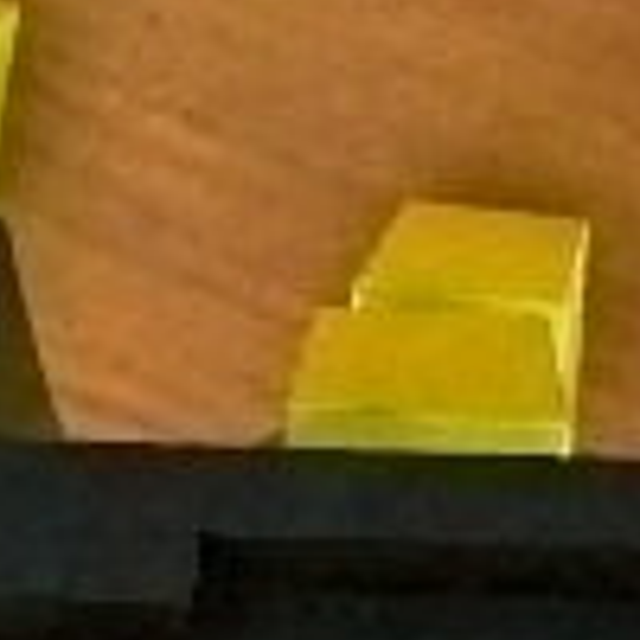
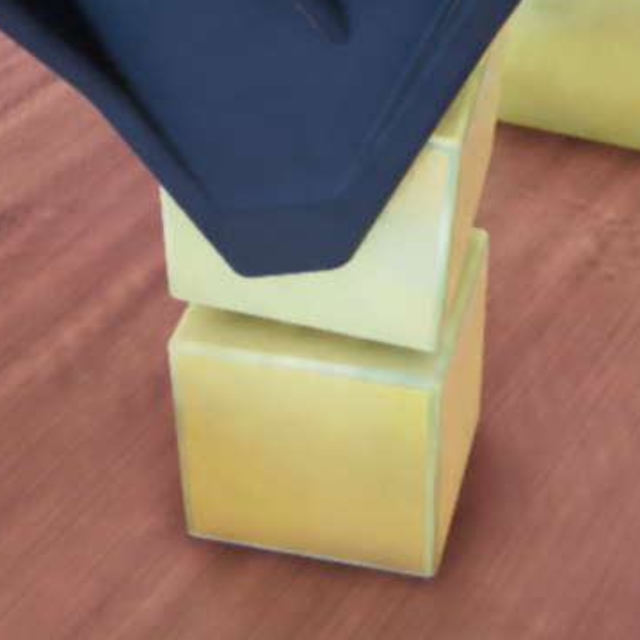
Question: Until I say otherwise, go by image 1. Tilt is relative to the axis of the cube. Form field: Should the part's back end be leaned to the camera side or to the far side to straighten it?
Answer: The back end should be leaned 8° to the far side.
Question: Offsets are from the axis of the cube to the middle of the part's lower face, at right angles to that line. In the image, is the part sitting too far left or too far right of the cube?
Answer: Left
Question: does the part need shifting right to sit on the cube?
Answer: yes
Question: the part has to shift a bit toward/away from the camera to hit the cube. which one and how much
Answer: toward, 1.2 mm
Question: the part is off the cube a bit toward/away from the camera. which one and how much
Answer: away, 1.2 mm
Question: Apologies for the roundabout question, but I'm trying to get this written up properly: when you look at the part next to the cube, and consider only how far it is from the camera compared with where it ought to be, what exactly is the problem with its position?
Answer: It's too far from the camera
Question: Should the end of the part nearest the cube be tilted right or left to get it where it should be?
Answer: right
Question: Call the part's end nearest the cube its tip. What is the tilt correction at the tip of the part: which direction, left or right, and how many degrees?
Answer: Right, 9°
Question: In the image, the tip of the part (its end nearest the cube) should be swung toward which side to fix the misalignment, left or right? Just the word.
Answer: right
